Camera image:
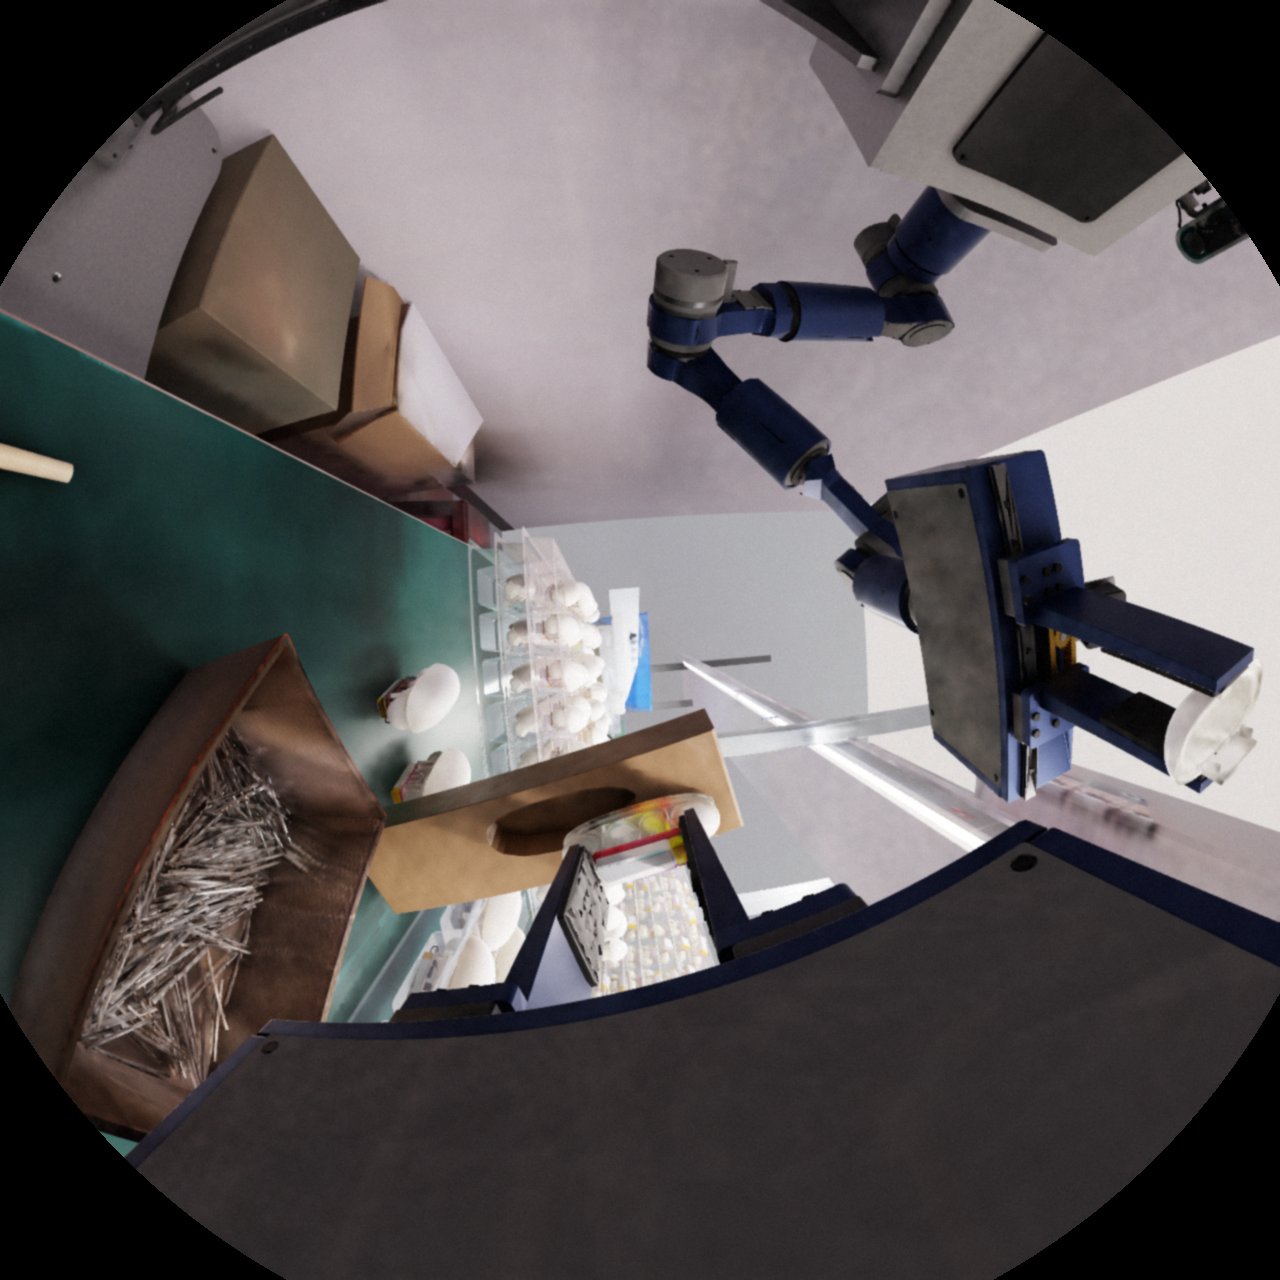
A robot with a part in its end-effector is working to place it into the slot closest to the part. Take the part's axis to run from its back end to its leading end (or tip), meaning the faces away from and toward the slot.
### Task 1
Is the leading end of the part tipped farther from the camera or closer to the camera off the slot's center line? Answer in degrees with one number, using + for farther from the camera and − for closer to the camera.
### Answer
-1

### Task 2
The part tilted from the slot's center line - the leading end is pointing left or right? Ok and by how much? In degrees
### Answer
0°

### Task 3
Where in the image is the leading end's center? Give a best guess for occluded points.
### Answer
(638, 827)

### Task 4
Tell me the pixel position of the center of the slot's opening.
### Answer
(561, 823)

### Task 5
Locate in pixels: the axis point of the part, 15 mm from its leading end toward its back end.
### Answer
(641, 852)

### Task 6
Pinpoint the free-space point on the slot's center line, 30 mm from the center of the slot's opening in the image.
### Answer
(554, 873)

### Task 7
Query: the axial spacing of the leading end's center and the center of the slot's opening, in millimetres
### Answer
3.1

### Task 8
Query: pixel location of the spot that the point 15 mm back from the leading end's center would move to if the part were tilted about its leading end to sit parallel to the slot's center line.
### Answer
(641, 851)

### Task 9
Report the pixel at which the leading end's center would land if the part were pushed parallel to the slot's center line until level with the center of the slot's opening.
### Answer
(638, 823)

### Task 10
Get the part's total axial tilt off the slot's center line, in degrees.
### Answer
1
